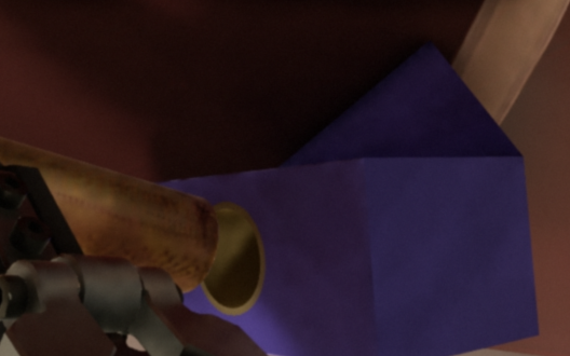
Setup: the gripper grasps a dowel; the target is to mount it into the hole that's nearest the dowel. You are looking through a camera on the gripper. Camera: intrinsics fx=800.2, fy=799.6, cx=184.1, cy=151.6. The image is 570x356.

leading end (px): (191, 245)
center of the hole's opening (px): (227, 258)
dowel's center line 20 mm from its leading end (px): (120, 226)
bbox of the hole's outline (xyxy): [198, 208, 260, 308]
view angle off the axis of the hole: 52 deg
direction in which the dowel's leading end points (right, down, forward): [0.81, 0.27, 0.51]
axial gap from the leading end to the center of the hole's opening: 12.7 mm
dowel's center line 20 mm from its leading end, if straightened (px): (120, 251)
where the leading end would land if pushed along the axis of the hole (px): (233, 241)

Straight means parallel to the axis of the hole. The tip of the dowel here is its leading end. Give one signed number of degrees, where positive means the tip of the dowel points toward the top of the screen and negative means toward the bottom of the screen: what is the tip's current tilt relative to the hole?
-16

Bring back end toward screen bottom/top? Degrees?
Toward screen bottom, 16°

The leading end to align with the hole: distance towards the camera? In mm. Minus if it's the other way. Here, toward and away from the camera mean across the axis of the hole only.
-2.8

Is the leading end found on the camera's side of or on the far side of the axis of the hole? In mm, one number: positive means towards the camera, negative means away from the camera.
+2.8

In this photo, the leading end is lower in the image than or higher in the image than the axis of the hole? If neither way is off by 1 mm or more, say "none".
higher
